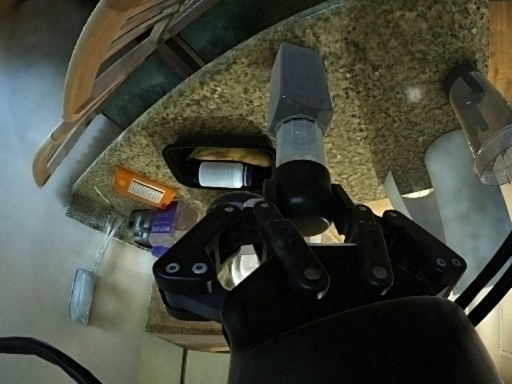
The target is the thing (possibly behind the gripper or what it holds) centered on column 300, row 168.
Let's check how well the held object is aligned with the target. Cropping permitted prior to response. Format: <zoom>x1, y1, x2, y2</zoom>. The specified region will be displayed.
<zoom>220, 130, 370, 280</zoom>
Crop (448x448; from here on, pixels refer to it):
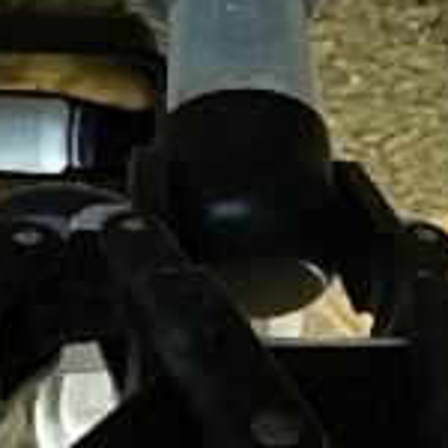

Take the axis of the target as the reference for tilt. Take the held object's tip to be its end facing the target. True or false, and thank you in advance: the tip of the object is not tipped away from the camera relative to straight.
False

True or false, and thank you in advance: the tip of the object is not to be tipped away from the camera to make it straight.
True

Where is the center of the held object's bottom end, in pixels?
(241, 146)

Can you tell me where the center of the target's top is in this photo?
(241, 115)

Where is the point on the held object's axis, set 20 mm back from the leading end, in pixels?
(243, 212)

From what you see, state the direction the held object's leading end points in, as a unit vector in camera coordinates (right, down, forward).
[0.08, -0.84, 0.54]

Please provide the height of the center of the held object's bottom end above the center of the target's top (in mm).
10.1

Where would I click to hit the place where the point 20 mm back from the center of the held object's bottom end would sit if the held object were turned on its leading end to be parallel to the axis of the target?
(242, 215)

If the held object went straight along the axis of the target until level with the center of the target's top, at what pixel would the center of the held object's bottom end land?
(241, 114)

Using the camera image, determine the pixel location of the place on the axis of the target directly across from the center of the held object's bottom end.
(242, 147)

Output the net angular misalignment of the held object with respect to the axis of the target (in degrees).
4
